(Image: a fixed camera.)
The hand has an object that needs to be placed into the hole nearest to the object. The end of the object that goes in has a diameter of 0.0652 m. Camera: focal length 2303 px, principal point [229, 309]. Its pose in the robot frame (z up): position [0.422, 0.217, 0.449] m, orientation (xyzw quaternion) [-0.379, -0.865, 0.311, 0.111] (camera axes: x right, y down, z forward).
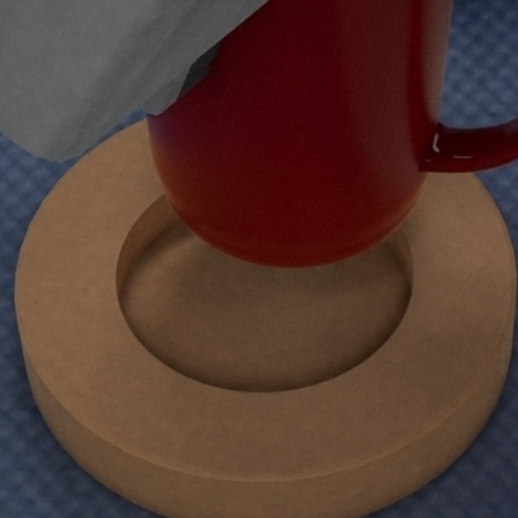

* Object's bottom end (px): [292, 167]
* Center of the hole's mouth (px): [264, 272]
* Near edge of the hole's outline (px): [268, 392]
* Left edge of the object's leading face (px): [160, 171]
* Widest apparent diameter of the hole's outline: 298 px
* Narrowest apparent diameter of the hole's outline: 230 px
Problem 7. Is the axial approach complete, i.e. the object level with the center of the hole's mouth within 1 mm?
No
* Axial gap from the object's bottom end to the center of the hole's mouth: 17 mm
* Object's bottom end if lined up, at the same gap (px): [262, 224]
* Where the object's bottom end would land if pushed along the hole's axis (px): [293, 216]
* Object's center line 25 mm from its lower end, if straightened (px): [289, 92]
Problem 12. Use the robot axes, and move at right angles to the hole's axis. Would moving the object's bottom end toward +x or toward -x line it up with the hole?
+x
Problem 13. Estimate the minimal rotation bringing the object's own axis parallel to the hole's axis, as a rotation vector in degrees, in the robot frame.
[2, 0, 0]
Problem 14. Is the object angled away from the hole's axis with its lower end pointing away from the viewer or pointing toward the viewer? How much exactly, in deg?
Away, 1 degree
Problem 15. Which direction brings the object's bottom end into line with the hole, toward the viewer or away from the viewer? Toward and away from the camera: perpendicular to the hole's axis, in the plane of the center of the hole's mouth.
Toward
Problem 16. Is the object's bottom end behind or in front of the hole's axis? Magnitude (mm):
Behind, 17 mm
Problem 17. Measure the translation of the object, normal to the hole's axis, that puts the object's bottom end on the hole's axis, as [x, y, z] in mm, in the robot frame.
[17.2, 6.5, 0.0]
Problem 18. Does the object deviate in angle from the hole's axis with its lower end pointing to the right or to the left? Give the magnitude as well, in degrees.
Left, 1 degree
